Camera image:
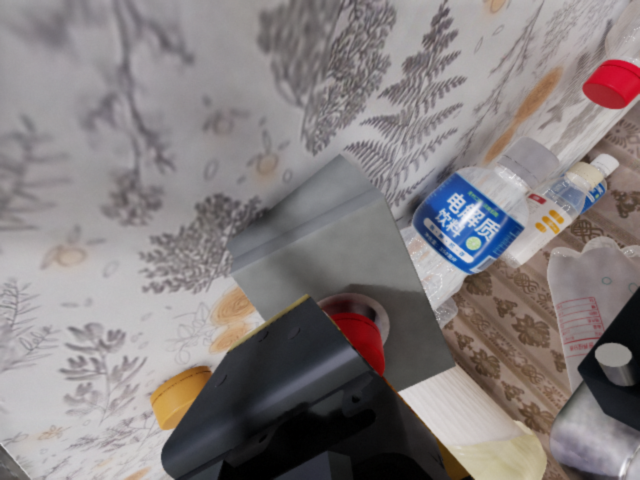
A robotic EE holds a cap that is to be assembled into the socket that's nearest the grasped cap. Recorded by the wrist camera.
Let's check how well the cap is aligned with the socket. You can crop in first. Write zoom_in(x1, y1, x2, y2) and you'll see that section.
zoom_in(260, 240, 420, 400)
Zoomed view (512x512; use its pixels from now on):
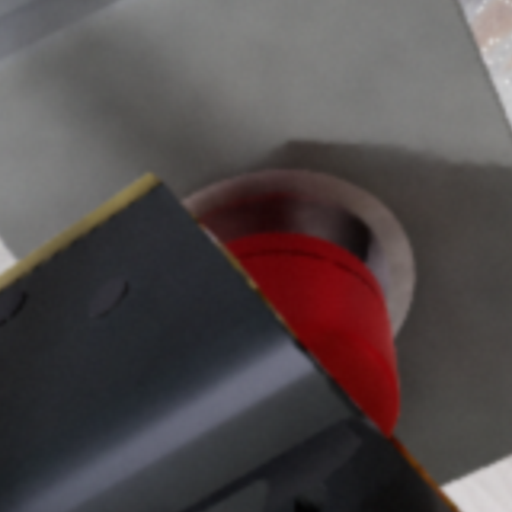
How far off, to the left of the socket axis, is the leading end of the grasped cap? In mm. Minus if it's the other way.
-1
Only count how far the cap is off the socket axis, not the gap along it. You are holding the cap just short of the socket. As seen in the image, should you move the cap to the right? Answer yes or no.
No
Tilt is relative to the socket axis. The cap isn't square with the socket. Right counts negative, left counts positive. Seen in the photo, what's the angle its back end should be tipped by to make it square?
-10°
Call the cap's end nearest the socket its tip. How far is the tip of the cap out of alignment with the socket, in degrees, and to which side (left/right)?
10 degrees, right
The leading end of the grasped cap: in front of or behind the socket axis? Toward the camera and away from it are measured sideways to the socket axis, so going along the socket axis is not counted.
behind
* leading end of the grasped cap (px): [280, 315]
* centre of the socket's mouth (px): [269, 296]
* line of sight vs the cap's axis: 43°
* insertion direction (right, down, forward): [-0.12, -0.40, 0.91]
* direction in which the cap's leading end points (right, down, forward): [0.05, -0.44, 0.90]
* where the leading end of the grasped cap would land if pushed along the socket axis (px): [276, 302]
